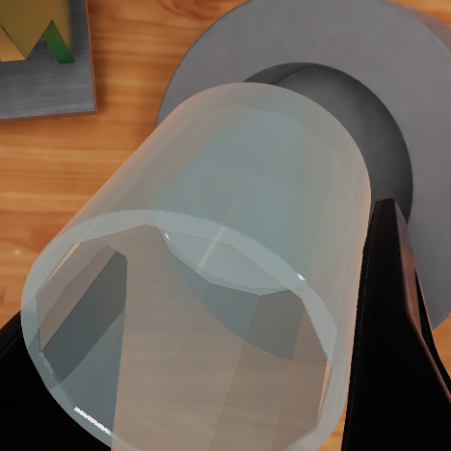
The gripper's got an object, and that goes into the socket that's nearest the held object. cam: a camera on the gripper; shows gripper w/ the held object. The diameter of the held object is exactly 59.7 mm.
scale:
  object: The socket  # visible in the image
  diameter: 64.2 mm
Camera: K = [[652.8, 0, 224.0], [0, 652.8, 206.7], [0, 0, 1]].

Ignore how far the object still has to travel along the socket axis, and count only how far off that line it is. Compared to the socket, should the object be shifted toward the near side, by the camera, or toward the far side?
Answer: Toward the near side, 6 mm.
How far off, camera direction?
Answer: 6 mm too far from the camera.
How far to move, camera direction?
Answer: 6 mm toward the camera.
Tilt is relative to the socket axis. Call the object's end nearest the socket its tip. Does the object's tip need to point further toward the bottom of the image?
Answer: Yes
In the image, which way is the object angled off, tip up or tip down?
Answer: Tip up
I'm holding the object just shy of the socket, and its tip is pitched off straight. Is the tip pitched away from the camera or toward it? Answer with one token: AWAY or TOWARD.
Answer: AWAY
